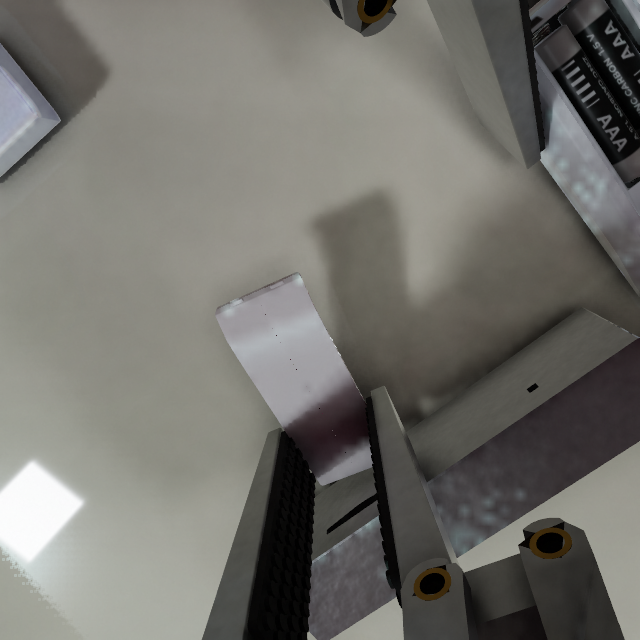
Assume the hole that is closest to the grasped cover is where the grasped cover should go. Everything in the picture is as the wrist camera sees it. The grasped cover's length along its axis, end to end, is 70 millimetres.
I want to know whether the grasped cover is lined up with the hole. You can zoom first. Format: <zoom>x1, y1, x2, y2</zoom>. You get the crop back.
<zoom>100, 240, 450, 590</zoom>
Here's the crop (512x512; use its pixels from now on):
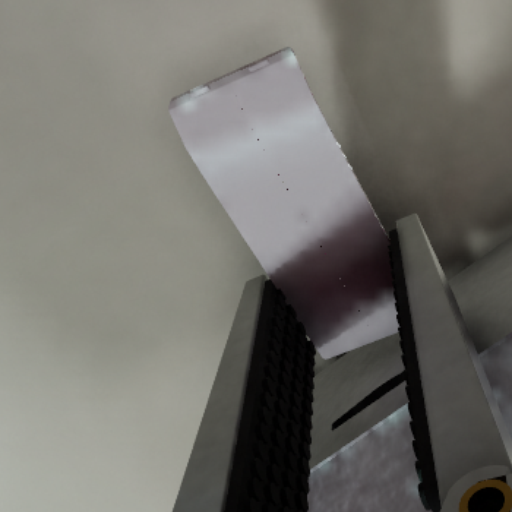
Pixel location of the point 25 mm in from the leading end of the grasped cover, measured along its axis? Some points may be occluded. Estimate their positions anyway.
(330, 256)
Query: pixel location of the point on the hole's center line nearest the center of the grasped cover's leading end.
(368, 376)
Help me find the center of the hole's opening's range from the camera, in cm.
17.3 cm
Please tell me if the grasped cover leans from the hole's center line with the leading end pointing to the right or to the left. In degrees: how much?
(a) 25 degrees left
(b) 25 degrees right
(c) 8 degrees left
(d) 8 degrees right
c
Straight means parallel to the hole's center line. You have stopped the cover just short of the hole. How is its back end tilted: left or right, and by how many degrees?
Right, 8°
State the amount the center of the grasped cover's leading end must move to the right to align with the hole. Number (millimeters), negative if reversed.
-7
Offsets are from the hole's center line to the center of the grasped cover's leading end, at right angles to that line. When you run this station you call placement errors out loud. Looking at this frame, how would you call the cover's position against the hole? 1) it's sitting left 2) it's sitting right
2
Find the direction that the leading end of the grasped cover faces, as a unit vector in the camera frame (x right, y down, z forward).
[0.41, 0.79, 0.46]
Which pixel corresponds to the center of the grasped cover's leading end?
(376, 337)
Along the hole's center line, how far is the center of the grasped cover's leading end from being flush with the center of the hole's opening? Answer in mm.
4 mm
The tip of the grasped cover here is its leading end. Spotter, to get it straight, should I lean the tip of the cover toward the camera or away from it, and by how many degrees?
Toward the camera, 21°
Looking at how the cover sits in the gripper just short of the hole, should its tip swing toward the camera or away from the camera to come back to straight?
Its tip should swing 21° toward the camera.
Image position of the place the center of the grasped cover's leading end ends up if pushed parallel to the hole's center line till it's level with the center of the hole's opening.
(388, 350)
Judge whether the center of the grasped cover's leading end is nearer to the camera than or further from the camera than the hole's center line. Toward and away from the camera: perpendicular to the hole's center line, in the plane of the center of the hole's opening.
further
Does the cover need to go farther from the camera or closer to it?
Closer to the camera, by 12 mm.
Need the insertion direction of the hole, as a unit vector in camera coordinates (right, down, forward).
[0.64, 0.76, 0.15]
